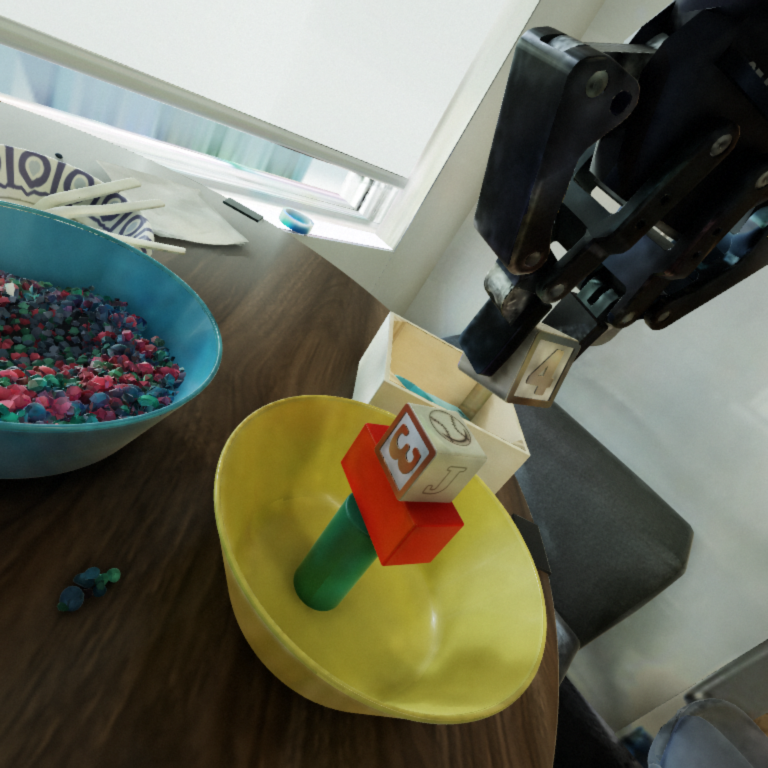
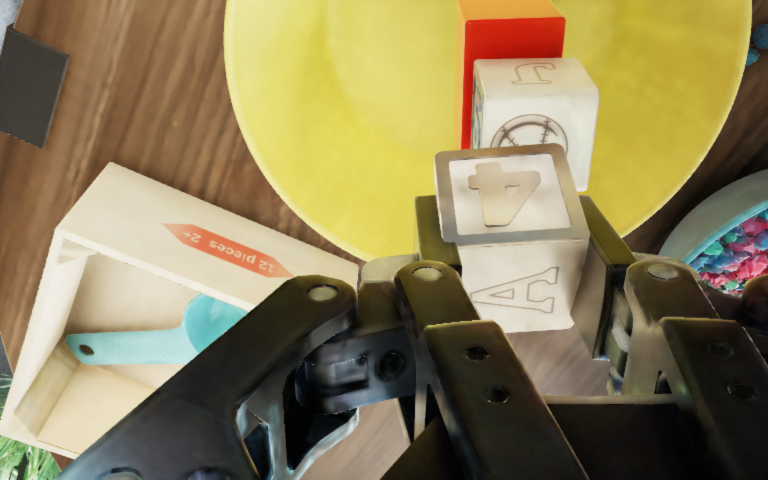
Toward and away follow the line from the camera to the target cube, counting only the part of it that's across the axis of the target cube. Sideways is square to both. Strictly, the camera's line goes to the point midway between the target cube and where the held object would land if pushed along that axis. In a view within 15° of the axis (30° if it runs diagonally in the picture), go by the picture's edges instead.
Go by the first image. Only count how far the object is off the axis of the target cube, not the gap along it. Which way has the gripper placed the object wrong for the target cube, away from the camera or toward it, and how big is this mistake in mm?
Away from the camera, 12.1 mm.

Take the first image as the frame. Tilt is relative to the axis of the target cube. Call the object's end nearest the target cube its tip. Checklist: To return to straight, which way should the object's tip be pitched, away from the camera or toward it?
The tip should be pitched 7° away from the camera.

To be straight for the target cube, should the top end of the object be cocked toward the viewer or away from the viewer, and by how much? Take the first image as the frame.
Toward the viewer, 7°

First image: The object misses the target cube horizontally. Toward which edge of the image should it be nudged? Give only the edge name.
left

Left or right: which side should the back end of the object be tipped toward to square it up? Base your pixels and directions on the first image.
Right

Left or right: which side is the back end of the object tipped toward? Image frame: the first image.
Left
